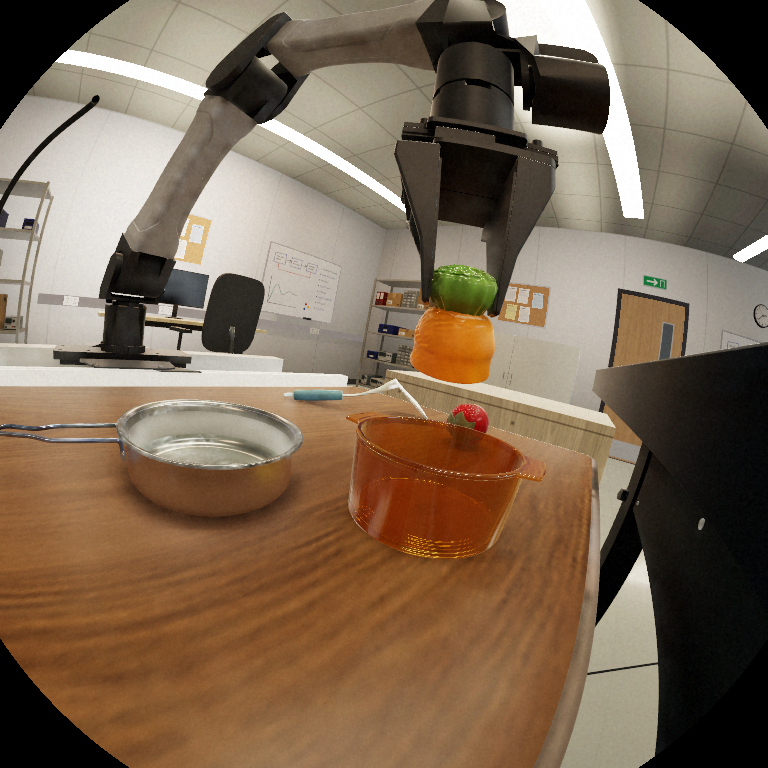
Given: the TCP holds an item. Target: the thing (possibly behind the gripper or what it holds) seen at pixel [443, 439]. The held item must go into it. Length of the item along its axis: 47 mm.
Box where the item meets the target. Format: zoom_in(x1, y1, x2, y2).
zoom_in(250, 140, 610, 500)
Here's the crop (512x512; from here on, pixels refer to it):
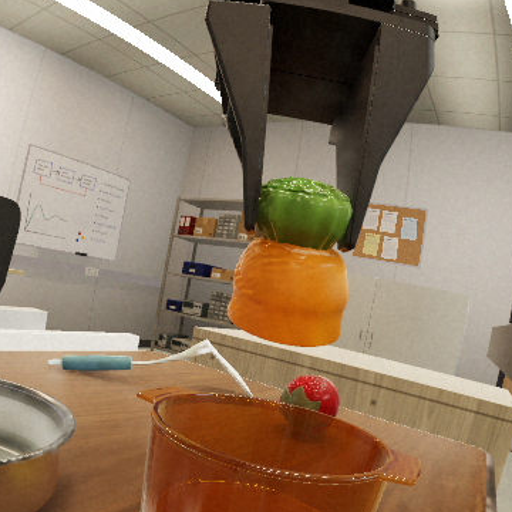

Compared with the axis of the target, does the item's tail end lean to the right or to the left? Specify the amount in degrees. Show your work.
Leading end at [283, 322]
30 mm back along its center line: [301, 233]
If it were straight, that would be at [299, 233]
The difference has a component of 2.0 px to the right
At about 3.16 px/mm, that's 2.0 / 3.16 = 0.6 mm
Its tail end leans asin(0.6 / 30) = 1° that way, so its leading end points to the left
So: Right, 1 degree

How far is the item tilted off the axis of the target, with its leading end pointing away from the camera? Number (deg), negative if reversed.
19
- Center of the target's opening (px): [275, 426]
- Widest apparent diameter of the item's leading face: 115 px
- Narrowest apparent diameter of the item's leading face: 42 px
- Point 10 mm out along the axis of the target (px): [281, 398]
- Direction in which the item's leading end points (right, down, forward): [-0.11, 0.89, 0.44]
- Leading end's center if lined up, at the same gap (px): [296, 325]
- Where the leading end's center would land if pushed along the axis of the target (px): [262, 423]
